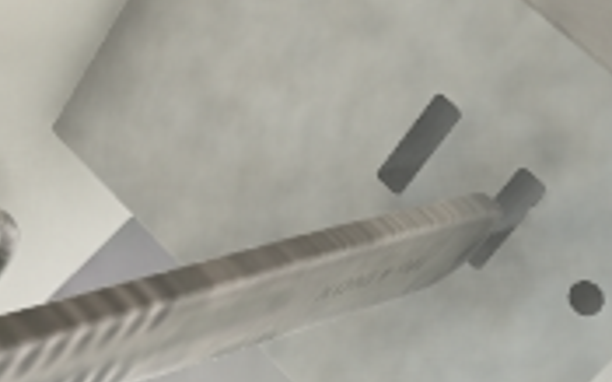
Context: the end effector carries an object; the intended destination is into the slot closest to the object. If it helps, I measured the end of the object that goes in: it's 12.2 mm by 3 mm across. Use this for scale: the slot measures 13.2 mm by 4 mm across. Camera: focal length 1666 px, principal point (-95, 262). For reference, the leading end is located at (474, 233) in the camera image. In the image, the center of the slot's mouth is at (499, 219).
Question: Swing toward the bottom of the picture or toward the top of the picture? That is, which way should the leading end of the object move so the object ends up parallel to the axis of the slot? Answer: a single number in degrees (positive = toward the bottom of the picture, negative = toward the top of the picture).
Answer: -1
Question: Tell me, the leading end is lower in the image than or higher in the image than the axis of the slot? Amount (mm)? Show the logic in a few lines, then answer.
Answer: Leading end at (474, 233), slot at (499, 219)
Gap along the axis ≈ 7.5 mm
Pushed straight in, it lands at (505, 223)
Its miss has a component of 5.4 px toward the bottom of the picture
Scale that way ≈ 8.87 px/mm
Offset = 5.4 / 8.87 = 0.6 mm
Answer: Lower, 0.6 mm
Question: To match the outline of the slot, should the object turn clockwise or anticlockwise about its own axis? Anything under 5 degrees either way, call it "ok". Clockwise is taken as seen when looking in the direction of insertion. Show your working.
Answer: Across its leading end, its midline runs from (464, 224) to (484, 243)
Matched to the slot, that would run from (464, 224) to (484, 243)
So it's rolled about 0°
Answer: ok
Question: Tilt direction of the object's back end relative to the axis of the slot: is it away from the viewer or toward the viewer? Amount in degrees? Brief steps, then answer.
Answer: Leading end at (474, 233)
50 mm back along its center line: (246, 299)
If it were straight, that would be at (212, 325)
The difference has a component of 39.3 px toward the viewer
At about 9.18 px/mm, that's 39.3 / 9.18 = 4.3 mm
Its back end leans asin(4.3 / 50) = 5° that way, so its leading end points away from the viewer
Answer: Toward, 5 degrees
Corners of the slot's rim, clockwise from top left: (522, 164), (549, 188), (477, 272), (452, 248)
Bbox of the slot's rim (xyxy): [452, 164, 549, 272]
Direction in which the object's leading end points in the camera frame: [0.66, -0.13, 0.74]
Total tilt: 5 degrees
